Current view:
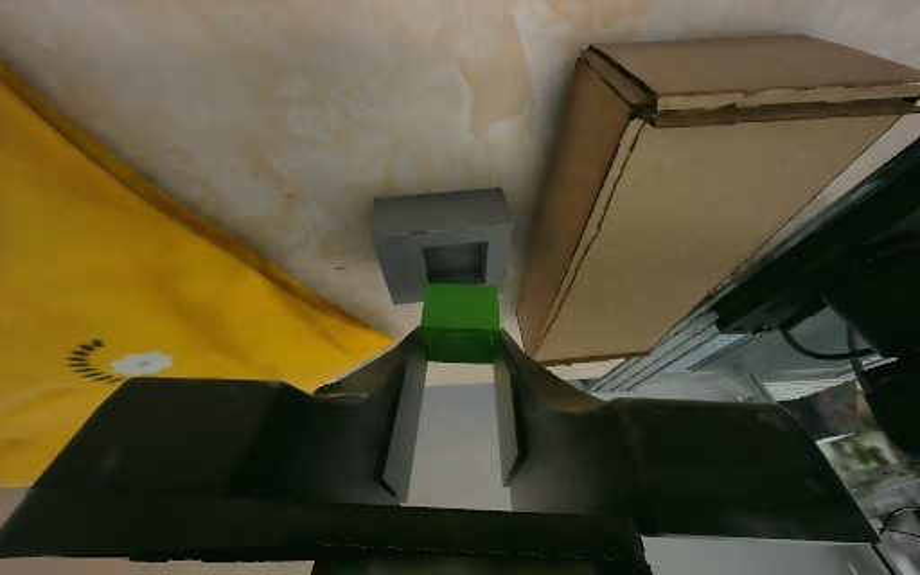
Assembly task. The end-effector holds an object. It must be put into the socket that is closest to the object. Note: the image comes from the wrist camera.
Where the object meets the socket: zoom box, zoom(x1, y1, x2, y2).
zoom(330, 230, 530, 430)
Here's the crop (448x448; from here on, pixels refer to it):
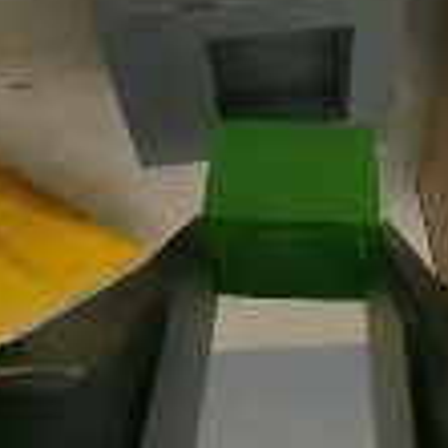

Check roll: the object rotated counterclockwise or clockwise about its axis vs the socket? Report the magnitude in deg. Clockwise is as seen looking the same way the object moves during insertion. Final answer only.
clockwise, 2°

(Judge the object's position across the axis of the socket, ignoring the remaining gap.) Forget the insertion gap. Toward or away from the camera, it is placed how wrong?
Too much toward the camera

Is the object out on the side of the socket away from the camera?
No
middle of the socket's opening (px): (280, 84)
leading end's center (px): (293, 168)
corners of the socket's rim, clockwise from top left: (200, 39), (354, 25), (347, 121), (216, 134)
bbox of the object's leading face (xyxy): [213, 118, 376, 211]
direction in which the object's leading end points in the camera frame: [0.04, -0.78, 0.62]
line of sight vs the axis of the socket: 48°
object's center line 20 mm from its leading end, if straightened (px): (305, 253)
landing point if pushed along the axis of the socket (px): (280, 76)
